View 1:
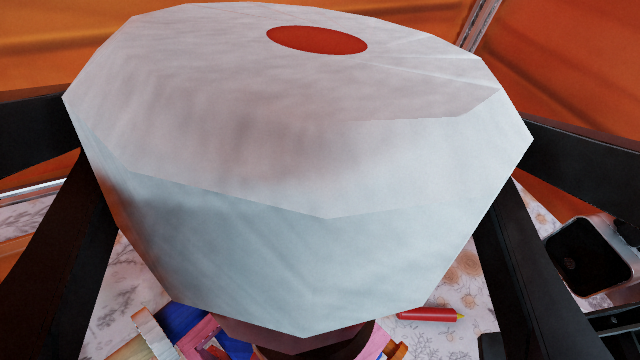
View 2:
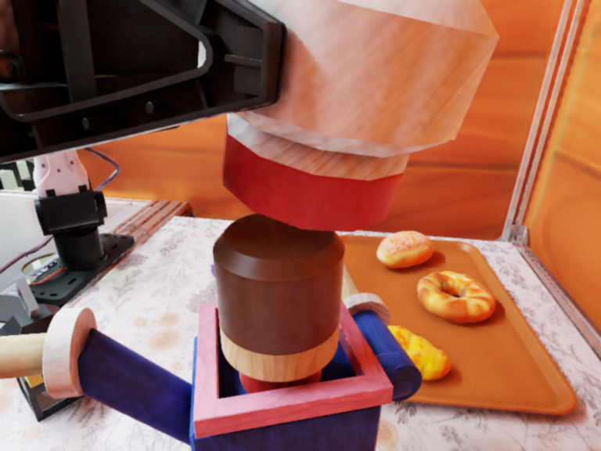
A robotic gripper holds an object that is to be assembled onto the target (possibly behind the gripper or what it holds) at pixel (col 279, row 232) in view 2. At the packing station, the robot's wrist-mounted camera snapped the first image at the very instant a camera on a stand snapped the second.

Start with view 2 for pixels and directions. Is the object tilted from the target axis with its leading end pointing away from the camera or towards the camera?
away
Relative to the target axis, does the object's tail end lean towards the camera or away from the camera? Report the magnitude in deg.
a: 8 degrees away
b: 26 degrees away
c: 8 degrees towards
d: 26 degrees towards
c
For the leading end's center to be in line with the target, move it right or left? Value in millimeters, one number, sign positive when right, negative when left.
-9.5
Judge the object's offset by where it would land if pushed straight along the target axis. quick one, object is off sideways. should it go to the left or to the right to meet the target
to the left
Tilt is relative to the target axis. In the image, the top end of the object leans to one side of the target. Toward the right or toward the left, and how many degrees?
Toward the right, 11°
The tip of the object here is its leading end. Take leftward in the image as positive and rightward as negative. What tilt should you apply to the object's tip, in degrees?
-11°
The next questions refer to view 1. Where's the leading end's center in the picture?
(294, 251)
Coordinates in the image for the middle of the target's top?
(312, 292)
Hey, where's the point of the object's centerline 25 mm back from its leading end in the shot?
(301, 188)
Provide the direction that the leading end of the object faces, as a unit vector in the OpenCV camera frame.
[-0.12, 0.78, 0.62]
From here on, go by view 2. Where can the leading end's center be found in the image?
(307, 183)
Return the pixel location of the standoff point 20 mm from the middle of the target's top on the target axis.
(278, 177)
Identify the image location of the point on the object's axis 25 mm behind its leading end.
(324, 109)
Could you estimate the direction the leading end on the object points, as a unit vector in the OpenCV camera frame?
[-0.20, 0.82, 0.53]
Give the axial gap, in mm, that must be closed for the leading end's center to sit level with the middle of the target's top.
17.3 mm
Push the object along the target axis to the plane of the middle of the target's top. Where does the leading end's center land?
(306, 229)
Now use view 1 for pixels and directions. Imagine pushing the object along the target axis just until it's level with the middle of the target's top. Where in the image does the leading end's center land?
(291, 273)
